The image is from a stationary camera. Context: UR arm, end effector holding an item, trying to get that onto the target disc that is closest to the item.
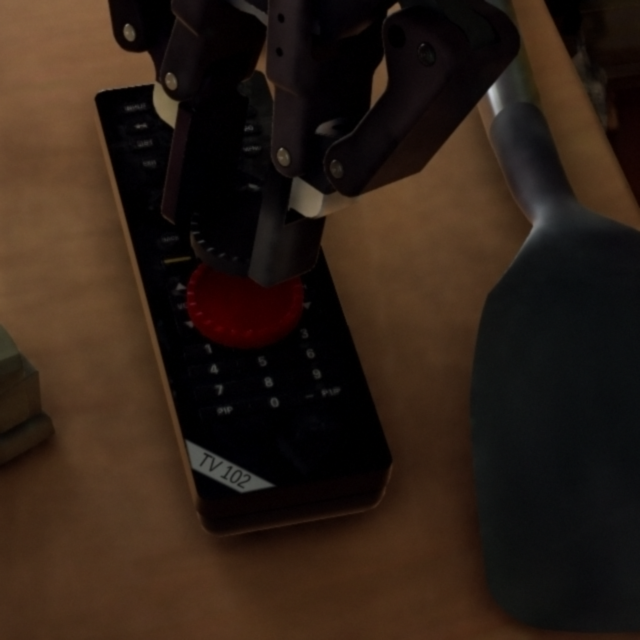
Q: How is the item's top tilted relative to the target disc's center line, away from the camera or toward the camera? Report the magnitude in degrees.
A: Away, 7°

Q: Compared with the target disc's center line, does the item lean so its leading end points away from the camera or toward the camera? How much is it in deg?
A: Toward, 7°

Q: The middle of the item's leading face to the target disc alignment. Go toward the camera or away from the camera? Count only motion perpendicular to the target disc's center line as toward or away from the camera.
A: Toward

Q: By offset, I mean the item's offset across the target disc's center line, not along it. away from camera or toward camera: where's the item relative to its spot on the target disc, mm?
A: away from camera, 9 mm

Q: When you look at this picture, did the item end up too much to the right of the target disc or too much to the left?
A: right
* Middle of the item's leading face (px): (249, 240)
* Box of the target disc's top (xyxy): [187, 247, 302, 335]
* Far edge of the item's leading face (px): (250, 202)
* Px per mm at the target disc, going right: 3.5
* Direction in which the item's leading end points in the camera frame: [-0.03, 0.73, 0.68]
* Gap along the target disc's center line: 11 mm
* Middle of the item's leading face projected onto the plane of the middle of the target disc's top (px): (248, 267)
